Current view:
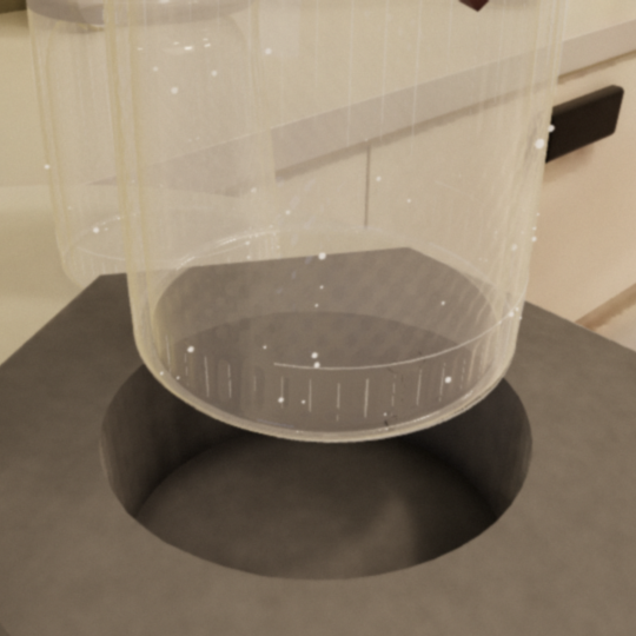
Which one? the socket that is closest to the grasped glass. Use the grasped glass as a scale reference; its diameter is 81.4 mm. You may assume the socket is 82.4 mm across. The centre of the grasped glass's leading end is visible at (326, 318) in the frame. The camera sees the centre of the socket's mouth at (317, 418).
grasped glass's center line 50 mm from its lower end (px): (334, 78)
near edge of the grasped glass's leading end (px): (326, 446)
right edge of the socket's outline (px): (530, 420)
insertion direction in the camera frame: [-0.01, 0.77, 0.64]
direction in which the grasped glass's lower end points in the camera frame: [-0.03, 0.73, 0.68]
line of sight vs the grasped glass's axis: 56.1°
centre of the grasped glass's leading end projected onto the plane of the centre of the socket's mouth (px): (326, 340)
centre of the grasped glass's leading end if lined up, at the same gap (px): (317, 395)
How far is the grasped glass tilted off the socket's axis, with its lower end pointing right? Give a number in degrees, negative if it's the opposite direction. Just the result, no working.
-1.0
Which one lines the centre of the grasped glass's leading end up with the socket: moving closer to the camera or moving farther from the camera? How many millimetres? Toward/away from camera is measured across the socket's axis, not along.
closer, 28.5 mm
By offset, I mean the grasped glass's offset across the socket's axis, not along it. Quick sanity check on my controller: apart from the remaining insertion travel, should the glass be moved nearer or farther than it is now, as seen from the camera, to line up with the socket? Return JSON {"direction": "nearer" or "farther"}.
{"direction": "nearer"}
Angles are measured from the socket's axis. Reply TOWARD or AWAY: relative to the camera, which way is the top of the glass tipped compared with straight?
TOWARD
